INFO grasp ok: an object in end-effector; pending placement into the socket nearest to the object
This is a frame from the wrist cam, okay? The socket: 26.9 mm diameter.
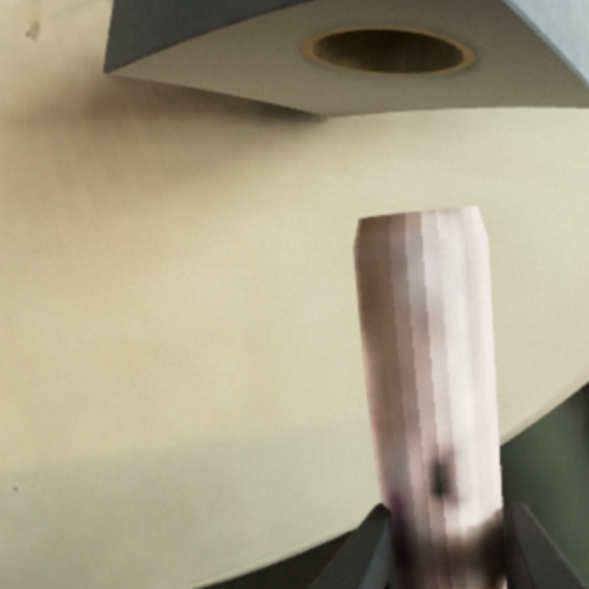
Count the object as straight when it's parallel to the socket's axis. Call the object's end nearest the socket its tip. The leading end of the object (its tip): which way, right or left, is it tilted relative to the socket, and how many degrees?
Left, 8.5°
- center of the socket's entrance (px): (388, 53)
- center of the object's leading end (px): (417, 211)
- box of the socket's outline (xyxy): [312, 29, 463, 73]
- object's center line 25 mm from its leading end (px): (431, 351)
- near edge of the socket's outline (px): (387, 29)
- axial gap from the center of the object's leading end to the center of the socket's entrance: 28.7 mm
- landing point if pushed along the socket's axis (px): (429, 53)
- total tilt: 8.5°
